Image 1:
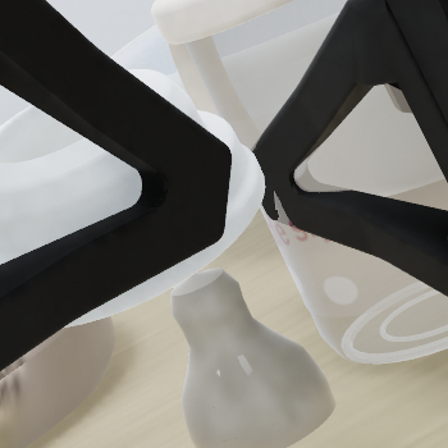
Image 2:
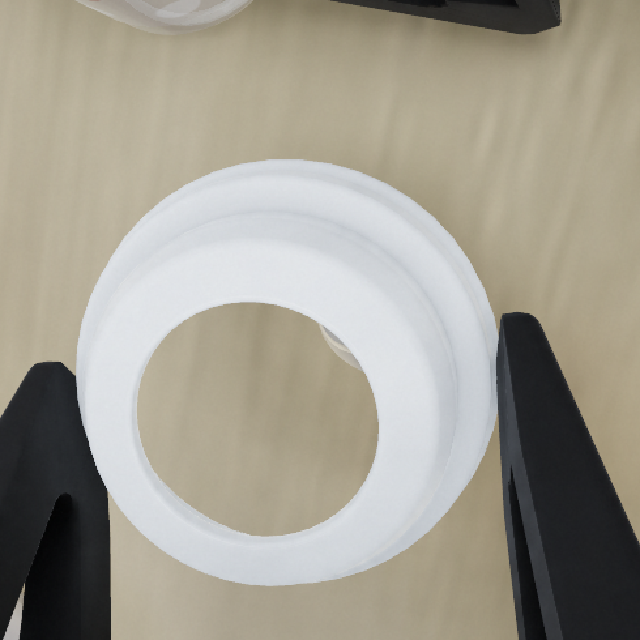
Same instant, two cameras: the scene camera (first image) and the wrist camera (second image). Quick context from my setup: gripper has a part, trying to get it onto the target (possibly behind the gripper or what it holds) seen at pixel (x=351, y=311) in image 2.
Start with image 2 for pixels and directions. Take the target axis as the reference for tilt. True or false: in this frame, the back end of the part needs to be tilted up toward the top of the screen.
True

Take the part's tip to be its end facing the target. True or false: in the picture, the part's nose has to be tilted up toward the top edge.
False
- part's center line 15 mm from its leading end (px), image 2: (267, 405)

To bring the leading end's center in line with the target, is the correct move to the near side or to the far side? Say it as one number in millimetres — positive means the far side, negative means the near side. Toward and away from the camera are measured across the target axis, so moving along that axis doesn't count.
-7.1
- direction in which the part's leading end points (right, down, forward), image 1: [0.45, 0.79, 0.41]
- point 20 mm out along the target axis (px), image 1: (144, 172)
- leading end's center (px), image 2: (288, 373)
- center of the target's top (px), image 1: (195, 278)
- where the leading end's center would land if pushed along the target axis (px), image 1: (147, 298)

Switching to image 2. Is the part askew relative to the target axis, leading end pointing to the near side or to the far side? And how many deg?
far side, 9°

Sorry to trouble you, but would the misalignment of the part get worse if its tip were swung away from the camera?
Yes
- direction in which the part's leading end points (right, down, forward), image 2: [0.16, -0.28, 0.95]
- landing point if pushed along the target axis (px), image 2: (316, 362)
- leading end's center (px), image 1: (118, 239)
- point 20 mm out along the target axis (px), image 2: (303, 324)
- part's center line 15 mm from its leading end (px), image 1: (82, 164)

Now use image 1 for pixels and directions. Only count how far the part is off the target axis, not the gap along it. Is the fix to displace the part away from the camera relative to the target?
No
